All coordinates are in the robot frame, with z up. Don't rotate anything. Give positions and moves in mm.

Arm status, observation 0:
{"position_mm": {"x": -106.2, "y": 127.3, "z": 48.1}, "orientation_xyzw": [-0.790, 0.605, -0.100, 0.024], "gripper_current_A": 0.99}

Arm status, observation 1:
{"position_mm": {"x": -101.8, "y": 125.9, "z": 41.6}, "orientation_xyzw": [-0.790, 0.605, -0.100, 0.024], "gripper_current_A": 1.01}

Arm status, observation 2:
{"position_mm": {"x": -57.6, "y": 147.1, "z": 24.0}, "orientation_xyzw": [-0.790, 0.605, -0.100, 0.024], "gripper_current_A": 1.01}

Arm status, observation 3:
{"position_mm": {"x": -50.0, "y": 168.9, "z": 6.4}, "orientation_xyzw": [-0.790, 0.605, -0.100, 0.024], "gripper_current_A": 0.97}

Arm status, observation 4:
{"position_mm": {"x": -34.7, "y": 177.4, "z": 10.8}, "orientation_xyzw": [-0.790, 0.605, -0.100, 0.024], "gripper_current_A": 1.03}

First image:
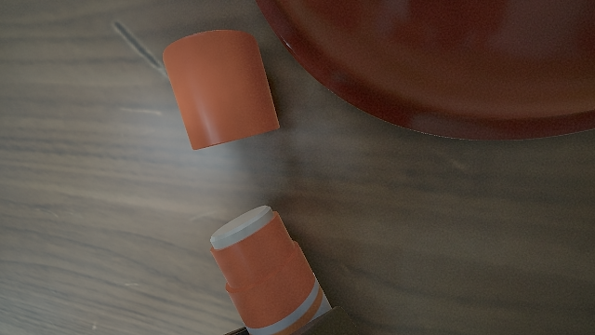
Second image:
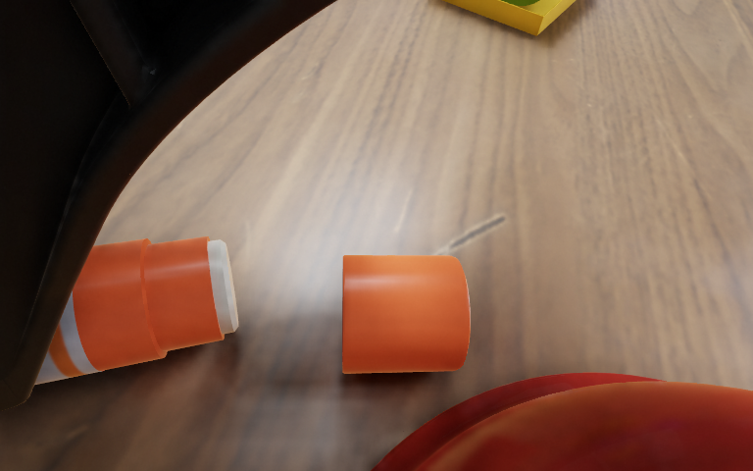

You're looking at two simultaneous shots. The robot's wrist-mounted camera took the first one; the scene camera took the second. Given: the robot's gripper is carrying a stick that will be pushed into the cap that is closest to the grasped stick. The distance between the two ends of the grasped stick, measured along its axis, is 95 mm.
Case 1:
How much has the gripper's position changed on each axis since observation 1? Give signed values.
{"x": 67.1, "y": 51.5, "z": -30.8}
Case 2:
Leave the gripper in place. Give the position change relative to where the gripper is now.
{"x": 0.0, "y": 0.0, "z": 0.0}
